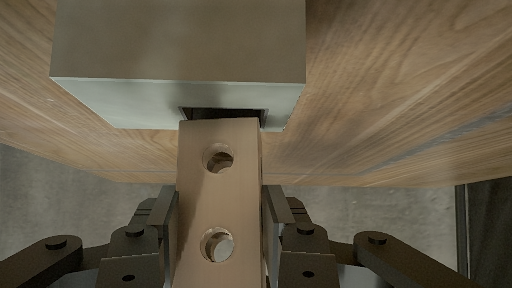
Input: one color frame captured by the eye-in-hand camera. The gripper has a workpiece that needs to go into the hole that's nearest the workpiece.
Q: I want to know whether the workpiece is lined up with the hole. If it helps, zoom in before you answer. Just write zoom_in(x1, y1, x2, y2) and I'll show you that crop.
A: zoom_in(90, 48, 330, 288)
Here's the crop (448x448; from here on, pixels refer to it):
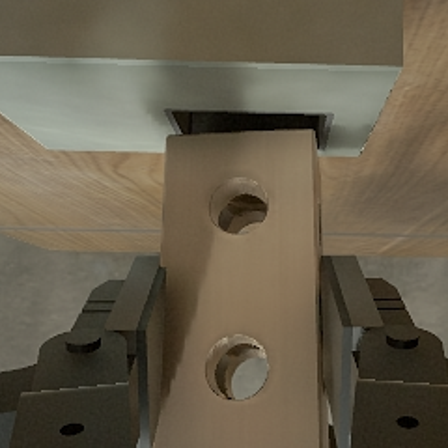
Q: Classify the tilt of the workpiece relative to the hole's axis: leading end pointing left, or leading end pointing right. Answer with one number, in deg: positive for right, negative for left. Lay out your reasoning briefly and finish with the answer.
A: Leading end at (249, 158)
50 mm back along its center line: (248, 398)
If it were straight, that would be at (242, 398)
The difference has a component of 5.6 px right
At about 5.05 px/mm, that's 5.6 / 5.05 = 1.1 mm
Its rear end leans asin(1.1 / 50) = 1° that way, so its leading end points left
Answer: -1
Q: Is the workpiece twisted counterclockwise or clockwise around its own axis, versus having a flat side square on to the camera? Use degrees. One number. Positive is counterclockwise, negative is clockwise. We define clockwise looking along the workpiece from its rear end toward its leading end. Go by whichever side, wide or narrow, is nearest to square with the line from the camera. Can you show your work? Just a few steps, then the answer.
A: Across its leading end, its midline runs from (181, 161) to (318, 155)
Square to the camera, that would run from (179, 157) to (318, 158)
So it's rolled about 8° counterclockwise
Answer: 8
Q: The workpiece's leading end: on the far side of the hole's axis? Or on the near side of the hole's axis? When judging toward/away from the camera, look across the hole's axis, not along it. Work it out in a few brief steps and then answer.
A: Leading end at (249, 158), hole at (251, 131)
Gap along the axis ≈ 5.3 mm
Pushed straight in, it lands at (250, 134)
Its miss has a component of 2.8 px to the far side
Scale that way ≈ 1.12 px/mm
Offset = 2.8 / 1.12 = 2.5 mm
Answer: Far side
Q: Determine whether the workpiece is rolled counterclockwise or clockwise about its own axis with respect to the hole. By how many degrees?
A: 6 degrees counterclockwise
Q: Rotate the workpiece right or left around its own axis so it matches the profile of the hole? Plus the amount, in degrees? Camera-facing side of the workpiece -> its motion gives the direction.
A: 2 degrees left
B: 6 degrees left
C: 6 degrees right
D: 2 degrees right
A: C
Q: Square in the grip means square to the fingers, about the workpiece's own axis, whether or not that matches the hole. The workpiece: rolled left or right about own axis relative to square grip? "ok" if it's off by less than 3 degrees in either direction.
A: Left
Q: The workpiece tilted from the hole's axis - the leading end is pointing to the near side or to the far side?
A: Far side
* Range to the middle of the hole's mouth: 16.7 cm
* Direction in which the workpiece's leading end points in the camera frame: [-0.02, -0.94, 0.35]
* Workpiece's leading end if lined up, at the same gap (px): (251, 155)
